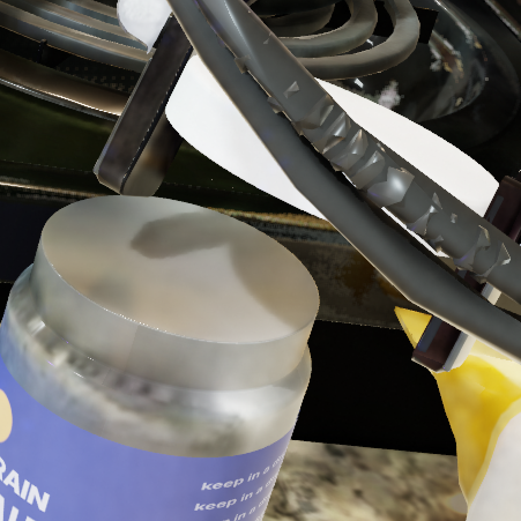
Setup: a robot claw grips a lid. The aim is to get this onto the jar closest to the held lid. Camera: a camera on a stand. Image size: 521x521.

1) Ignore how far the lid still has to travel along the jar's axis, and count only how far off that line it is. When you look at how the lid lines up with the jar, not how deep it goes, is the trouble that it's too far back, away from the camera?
No
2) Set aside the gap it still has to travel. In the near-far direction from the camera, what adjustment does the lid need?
Move it farther from the camera.
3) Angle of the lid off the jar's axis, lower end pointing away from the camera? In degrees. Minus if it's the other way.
-10.0
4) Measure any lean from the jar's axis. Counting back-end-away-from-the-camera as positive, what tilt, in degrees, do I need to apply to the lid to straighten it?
-10.0 degrees
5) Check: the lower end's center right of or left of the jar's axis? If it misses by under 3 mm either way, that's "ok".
Right
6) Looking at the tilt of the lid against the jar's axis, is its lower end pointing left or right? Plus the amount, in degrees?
Left, 6.6°
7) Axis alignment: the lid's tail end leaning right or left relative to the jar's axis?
Right
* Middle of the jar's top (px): (181, 262)
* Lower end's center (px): (323, 176)
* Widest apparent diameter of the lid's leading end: 345 px
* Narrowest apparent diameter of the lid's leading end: 76 px
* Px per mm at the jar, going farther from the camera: 2.2
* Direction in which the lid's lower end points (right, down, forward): [-0.38, 0.89, 0.26]
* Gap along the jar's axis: 30.9 mm
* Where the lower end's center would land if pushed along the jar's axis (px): (279, 314)
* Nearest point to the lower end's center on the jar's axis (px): (221, 126)
